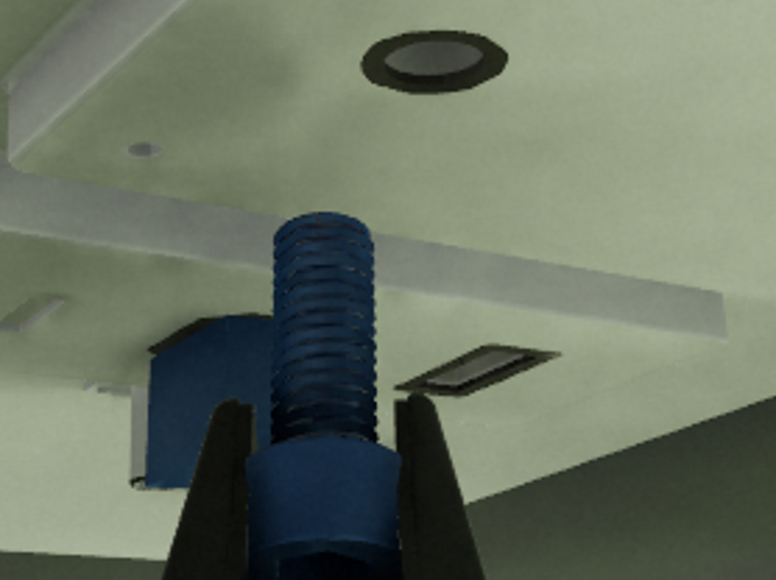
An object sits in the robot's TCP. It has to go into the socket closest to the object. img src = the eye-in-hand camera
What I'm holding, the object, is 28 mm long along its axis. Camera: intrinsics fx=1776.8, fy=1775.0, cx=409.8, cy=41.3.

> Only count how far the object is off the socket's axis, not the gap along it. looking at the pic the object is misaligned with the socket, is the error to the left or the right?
to the left

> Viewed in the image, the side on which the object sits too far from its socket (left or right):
Left

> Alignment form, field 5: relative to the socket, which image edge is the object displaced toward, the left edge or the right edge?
Left edge

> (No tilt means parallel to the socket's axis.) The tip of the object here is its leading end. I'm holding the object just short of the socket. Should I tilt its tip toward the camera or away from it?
Toward the camera.

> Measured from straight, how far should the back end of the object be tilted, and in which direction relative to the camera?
10°, away from the camera

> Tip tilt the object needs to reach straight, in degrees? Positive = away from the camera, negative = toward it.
-10°
